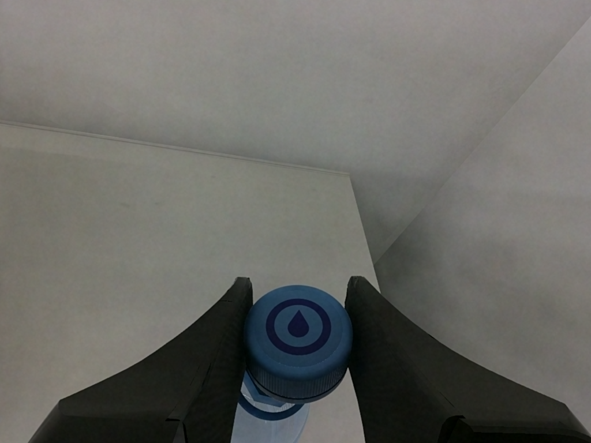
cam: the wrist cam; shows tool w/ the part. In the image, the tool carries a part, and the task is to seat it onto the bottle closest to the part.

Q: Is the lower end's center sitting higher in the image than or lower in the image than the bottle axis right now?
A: lower
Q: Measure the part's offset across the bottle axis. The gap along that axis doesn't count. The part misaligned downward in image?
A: Yes
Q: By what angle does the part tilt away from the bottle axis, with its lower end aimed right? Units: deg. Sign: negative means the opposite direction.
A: 14
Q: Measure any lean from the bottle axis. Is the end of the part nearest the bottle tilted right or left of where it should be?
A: right
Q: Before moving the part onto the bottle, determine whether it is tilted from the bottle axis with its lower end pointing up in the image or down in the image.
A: down
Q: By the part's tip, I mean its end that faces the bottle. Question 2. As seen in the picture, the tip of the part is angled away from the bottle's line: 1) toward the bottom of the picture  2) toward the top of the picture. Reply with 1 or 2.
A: 1
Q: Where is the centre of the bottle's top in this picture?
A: (279, 362)
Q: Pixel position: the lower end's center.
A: (297, 350)
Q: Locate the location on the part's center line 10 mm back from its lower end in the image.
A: (298, 331)
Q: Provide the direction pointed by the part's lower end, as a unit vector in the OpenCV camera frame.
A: [-0.02, 0.77, 0.63]
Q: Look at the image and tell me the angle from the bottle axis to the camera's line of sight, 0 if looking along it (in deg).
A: 22
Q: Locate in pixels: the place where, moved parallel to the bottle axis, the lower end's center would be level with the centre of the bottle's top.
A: (278, 371)
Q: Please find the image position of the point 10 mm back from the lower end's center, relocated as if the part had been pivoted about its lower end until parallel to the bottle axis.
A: (307, 338)
